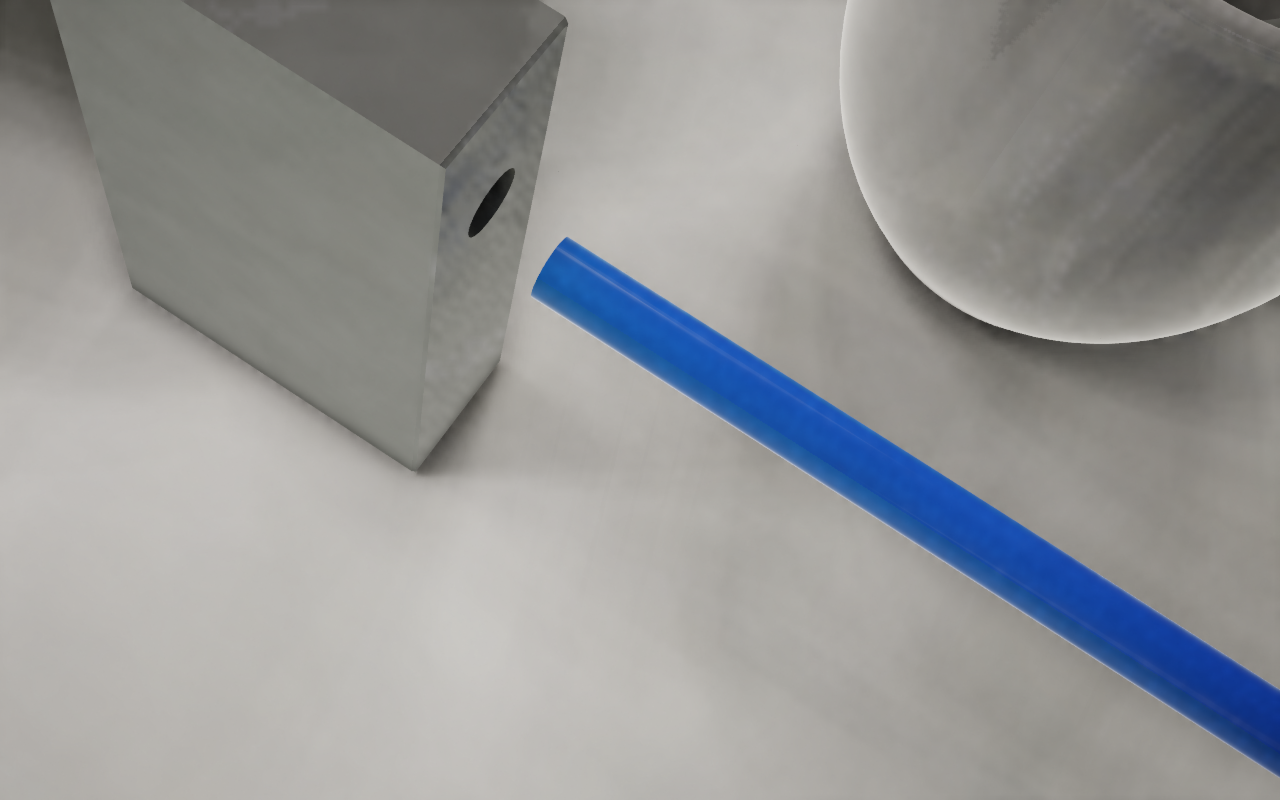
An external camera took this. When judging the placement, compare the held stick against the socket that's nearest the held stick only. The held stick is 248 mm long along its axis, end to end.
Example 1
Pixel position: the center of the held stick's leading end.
(548, 266)
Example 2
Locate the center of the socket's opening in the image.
(491, 202)
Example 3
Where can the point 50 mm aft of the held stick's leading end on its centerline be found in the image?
(921, 508)
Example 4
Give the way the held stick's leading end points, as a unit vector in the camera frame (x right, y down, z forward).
[-0.83, -0.55, 0.10]
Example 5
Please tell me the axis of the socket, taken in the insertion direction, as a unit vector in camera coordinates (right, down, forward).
[-0.84, -0.54, 0.08]
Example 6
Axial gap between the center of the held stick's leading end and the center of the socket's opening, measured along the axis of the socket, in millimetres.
10.2 mm
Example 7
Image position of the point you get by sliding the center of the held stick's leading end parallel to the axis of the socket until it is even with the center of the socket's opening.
(474, 218)
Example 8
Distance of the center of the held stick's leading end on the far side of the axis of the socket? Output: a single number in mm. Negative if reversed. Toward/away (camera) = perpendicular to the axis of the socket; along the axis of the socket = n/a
-3.0
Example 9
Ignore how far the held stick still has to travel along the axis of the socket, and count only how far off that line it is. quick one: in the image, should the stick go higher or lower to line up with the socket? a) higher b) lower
a
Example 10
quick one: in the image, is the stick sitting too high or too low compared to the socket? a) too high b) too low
b
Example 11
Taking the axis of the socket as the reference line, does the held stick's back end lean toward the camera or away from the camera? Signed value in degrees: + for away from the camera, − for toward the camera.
-1
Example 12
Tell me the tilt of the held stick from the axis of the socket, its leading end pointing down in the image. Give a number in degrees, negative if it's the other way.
-1
